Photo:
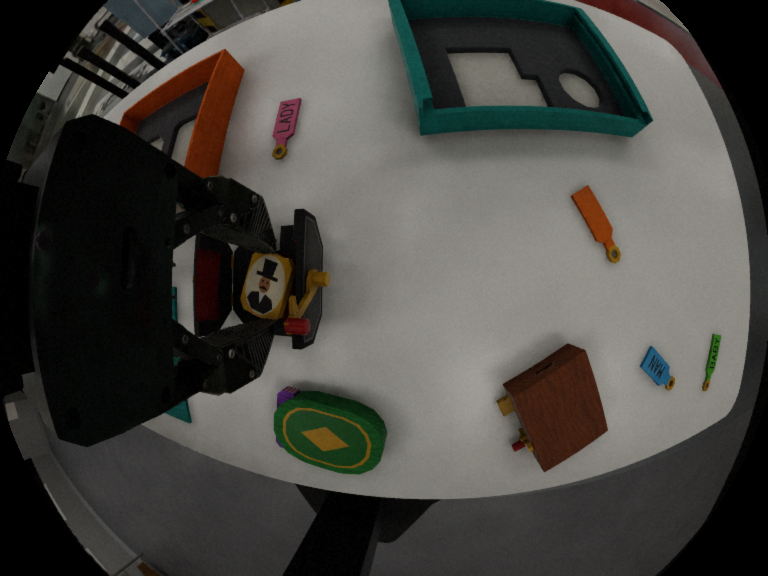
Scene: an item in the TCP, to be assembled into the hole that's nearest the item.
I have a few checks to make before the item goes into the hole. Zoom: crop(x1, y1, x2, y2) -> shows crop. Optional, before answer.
crop(220, 230, 330, 340)
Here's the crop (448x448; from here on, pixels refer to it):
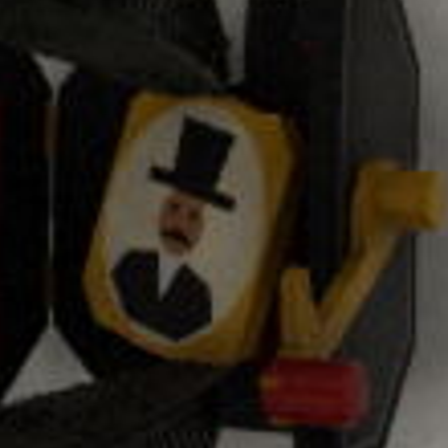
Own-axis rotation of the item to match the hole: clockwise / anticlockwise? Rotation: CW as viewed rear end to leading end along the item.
Anticlockwise
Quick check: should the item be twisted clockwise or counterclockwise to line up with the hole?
counterclockwise
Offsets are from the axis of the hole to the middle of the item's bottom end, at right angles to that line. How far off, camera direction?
2.2 mm too close to the camera.
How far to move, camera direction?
2.2 mm away from the camera.
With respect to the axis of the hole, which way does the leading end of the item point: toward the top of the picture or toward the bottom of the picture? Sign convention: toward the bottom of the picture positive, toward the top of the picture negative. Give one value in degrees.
0
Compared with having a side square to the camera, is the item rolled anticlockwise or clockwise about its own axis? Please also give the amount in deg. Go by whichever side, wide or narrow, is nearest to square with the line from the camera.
18° clockwise
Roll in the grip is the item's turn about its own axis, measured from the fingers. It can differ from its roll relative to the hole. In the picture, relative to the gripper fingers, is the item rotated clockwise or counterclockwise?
It's rotated clockwise.
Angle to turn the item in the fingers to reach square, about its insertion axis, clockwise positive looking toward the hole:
-19°
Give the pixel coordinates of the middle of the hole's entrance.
(201, 227)
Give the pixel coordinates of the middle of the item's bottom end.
(201, 224)
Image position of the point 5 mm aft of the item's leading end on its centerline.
(186, 224)
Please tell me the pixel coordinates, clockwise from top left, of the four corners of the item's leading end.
(163, 72), (324, 132), (247, 384), (95, 308)
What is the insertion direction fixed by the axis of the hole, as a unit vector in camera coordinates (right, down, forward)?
[0.15, 0.00, 0.99]
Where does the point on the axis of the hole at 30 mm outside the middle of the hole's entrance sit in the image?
(107, 225)
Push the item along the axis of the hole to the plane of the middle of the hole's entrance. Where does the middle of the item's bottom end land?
(211, 225)
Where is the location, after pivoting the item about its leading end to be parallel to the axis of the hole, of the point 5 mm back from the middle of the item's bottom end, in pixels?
(186, 224)
